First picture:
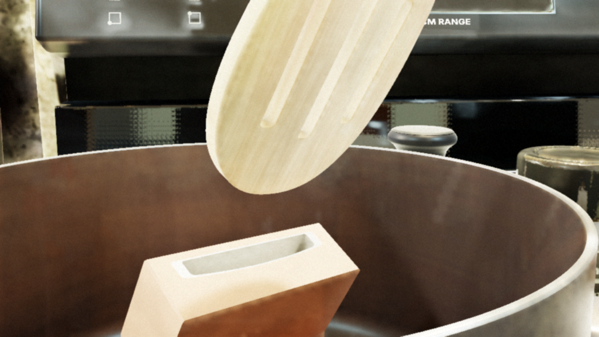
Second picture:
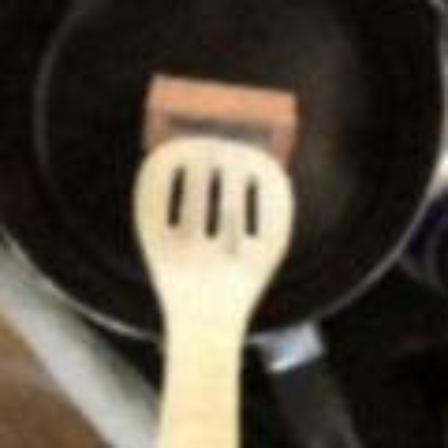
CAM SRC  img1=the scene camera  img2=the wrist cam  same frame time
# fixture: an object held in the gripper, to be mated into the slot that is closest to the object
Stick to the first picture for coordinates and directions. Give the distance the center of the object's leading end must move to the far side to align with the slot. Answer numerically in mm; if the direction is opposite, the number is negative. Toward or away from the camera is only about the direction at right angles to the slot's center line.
-3
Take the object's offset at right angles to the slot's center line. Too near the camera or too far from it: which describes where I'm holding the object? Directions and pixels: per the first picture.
Too far from it.
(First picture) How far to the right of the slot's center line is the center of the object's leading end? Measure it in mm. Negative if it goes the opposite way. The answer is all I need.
-4
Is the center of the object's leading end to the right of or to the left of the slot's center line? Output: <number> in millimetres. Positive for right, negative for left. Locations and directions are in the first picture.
-4
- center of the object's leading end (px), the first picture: (269, 189)
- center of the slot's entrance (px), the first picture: (254, 254)
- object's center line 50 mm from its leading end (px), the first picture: (337, 35)
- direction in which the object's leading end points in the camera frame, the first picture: [-0.36, 0.78, 0.52]
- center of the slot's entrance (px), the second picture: (219, 129)
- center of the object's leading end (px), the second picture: (218, 144)
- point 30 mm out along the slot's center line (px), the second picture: (217, 163)
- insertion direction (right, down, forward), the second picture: [0.08, -0.57, 0.81]
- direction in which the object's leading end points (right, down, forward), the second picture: [0.08, -0.58, 0.81]
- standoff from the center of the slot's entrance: 22 mm
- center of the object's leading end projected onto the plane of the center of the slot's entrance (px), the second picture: (220, 119)
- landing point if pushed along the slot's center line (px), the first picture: (245, 244)
